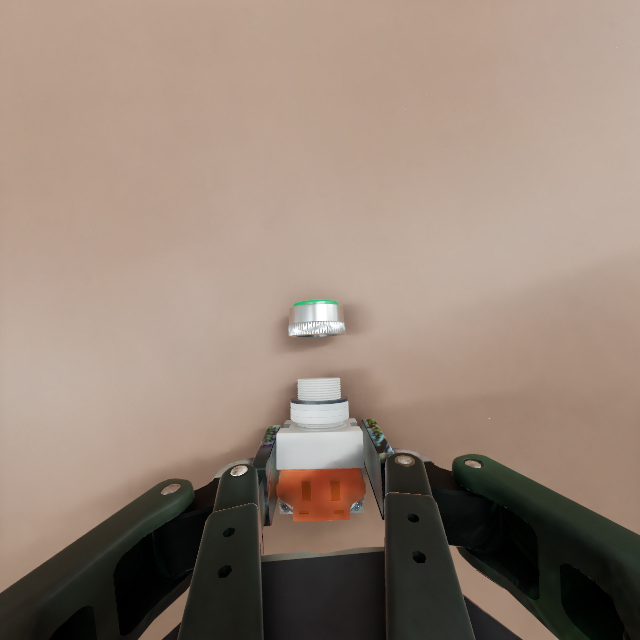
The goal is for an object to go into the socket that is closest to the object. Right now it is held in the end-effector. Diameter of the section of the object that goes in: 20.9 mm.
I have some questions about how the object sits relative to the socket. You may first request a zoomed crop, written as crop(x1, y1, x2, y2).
crop(180, 300, 430, 550)
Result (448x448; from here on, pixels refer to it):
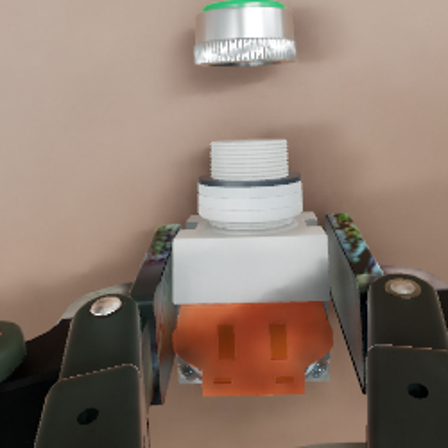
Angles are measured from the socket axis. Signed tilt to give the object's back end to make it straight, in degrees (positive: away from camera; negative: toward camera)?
+4°
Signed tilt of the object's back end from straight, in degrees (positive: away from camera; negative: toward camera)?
-4°
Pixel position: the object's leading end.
(248, 140)
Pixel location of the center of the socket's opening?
(245, 64)
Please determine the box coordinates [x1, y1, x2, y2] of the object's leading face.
[210, 139, 287, 142]
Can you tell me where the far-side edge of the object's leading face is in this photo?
(248, 139)
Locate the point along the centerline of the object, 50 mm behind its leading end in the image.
(254, 342)
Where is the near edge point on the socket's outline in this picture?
(245, 62)
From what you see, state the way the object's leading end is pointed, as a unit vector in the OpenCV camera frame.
[-0.03, -0.98, 0.18]
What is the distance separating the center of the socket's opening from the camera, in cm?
13.2 cm
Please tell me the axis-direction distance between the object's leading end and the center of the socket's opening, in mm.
21.1 mm
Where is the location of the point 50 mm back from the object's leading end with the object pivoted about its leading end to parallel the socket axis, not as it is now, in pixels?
(256, 335)
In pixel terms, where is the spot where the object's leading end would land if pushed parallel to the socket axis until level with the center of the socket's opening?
(245, 63)
